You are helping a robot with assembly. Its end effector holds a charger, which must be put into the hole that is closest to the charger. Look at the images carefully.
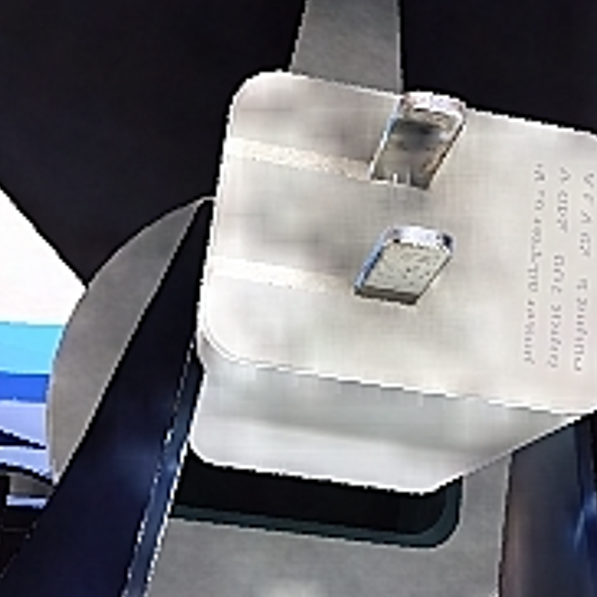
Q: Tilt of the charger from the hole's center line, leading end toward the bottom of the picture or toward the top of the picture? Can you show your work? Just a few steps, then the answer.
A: Leading end at (329, 385)
50 mm back along its center line: (394, 290)
If it were straight, that would be at (409, 257)
The difference has a component of 33.5 px toward the bottom of the picture
At about 7.8 px/mm, that's 33.5 / 7.8 = 4.3 mm
Its tail end leans asin(4.3 / 50) = 5° that way, so its leading end points toward the top of the picture
Answer: Up
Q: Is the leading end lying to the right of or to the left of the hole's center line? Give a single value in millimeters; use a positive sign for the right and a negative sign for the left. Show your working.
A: Leading end at (329, 385), hole at (312, 412)
Gap along the axis ≈ 8.0 mm
Pushed straight in, it lands at (320, 399)
Its miss has a component of 7.7 px to the right
Scale that way ≈ 5.75 px/mm
Offset = 7.7 / 5.75 = 1.3 mm
Answer: 1.3
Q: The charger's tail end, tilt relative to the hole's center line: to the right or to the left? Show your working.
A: Leading end at (329, 385)
50 mm back along its center line: (394, 290)
If it were straight, that would be at (409, 257)
The difference has a component of 15.5 px to the left
At about 8.27 px/mm, that's 15.5 / 8.27 = 1.9 mm
Its tail end leans asin(1.9 / 50) = 2° that way, so its leading end points to the right
Answer: Left
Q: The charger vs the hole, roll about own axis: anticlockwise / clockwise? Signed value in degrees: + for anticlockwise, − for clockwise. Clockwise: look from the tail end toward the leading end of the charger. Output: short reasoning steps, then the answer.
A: Across its leading end, its midline runs from (197, 364) to (456, 404)
Matched to the hole, that would run from (197, 366) to (456, 403)
So it's rolled about 1° clockwise
Answer: -1
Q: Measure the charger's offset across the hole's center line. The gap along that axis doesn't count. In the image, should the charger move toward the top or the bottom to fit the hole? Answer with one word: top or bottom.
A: bottom
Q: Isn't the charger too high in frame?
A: Yes
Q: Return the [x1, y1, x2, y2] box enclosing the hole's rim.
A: [150, 288, 456, 539]
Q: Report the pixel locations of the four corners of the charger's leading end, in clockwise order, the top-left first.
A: (211, 272), (464, 314), (448, 498), (182, 461)
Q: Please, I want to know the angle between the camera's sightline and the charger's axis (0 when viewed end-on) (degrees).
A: 16 degrees
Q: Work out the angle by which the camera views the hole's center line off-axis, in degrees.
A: 19 degrees
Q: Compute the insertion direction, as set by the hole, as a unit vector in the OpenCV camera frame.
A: [-0.21, 0.30, 0.93]
